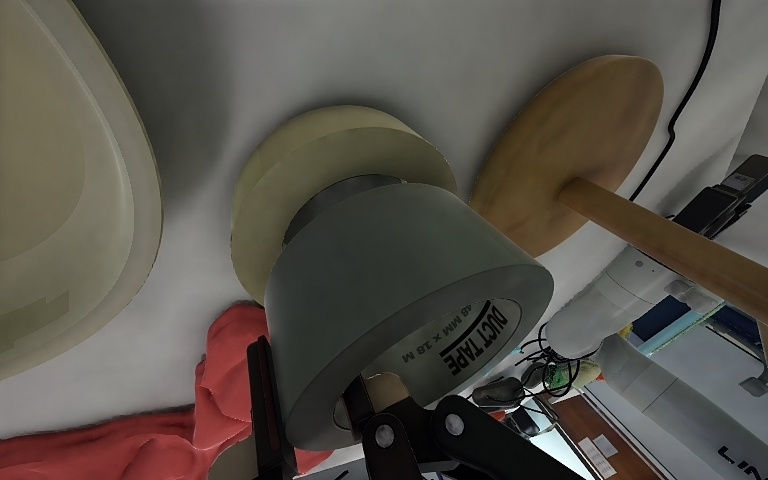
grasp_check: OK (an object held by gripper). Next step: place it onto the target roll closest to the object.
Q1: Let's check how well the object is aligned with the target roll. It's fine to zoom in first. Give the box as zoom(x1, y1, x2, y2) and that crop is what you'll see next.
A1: zoom(160, 30, 610, 480)
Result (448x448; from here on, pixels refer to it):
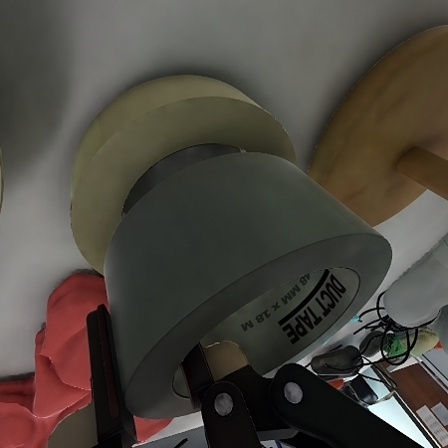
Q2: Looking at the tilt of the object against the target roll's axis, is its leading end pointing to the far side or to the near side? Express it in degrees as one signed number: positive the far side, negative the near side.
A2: 0
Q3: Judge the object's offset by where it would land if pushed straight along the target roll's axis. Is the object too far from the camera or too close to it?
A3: Too far from the camera, by 9.8 mm.
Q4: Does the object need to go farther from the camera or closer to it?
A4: Closer to the camera, by 9.8 mm.
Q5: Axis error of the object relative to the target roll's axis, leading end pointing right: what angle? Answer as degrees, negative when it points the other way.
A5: 0
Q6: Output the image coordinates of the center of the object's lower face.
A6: [220, 249]
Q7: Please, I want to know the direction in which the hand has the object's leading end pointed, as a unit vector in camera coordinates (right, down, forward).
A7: [-0.41, -0.60, 0.68]
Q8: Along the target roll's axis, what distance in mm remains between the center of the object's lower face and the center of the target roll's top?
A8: 17.3 mm
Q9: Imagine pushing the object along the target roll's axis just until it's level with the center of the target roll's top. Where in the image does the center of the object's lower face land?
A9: [207, 226]
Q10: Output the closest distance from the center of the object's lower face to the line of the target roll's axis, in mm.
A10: 9.8 mm
